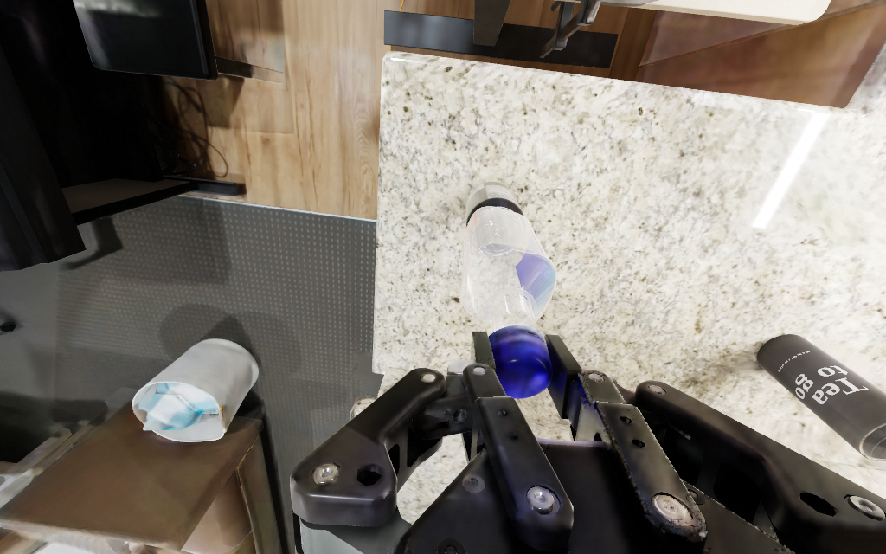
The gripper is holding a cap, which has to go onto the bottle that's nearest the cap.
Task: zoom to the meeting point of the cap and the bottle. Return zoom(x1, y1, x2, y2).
zoom(410, 270, 580, 440)
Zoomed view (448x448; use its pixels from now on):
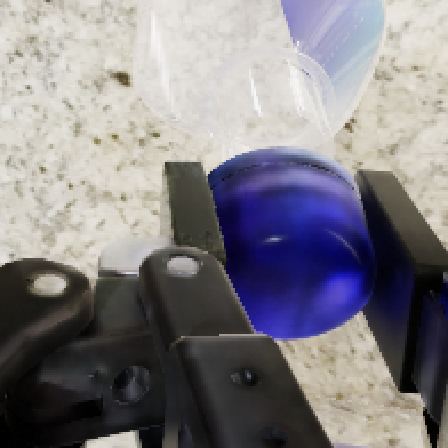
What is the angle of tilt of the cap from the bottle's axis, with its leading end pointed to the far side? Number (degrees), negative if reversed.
-9
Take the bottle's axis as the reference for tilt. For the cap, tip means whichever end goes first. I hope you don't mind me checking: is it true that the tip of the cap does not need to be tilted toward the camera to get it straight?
Yes
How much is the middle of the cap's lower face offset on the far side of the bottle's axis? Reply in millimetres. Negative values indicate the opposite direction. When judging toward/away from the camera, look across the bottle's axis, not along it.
-12.4
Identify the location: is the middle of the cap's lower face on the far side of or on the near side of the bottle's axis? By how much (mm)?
Near side, 12.4 mm
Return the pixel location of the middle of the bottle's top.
[277, 153]
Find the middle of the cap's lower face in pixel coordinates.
[275, 206]
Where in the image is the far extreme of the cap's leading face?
[286, 259]
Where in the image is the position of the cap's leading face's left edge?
[193, 218]
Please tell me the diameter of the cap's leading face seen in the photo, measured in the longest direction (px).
167 px
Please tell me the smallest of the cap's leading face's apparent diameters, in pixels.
114 px
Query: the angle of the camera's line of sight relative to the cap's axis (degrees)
47°
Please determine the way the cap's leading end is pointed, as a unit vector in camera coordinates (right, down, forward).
[0.04, -0.57, 0.82]
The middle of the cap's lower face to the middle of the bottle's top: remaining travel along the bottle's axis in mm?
34.1 mm
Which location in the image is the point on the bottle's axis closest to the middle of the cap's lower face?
[299, 255]
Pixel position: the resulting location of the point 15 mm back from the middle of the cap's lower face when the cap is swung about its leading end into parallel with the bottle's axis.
[285, 261]
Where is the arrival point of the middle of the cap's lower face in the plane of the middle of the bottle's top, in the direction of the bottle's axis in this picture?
[256, 109]
